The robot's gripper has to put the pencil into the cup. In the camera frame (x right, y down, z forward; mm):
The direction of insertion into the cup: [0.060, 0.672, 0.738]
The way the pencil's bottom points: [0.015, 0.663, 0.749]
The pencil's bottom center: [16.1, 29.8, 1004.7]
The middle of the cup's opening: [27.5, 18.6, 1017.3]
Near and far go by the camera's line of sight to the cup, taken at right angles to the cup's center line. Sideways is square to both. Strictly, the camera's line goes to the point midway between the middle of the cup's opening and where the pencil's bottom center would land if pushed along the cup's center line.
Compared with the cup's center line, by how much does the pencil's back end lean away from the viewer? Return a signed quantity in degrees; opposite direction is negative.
-1

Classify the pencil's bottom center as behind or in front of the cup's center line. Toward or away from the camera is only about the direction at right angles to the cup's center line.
In front

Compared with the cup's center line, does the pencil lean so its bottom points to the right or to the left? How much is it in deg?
3° left

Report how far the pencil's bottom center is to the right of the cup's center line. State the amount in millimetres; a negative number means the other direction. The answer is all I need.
-11.8
